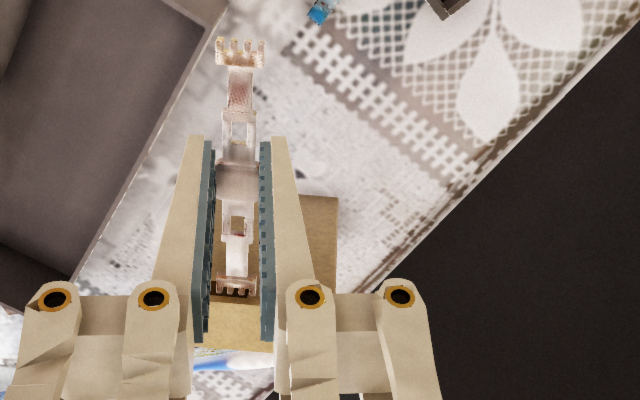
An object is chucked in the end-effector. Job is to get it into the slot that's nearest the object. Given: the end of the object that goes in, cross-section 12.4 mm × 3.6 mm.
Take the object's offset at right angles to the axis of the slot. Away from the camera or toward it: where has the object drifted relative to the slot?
Toward it
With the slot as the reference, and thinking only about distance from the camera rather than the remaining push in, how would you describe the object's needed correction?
Further from the camera
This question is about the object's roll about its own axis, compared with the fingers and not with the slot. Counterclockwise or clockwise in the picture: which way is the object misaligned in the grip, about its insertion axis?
clockwise
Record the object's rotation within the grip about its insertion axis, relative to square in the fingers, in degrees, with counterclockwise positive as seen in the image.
-8°
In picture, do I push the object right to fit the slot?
No
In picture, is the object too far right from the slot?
Yes
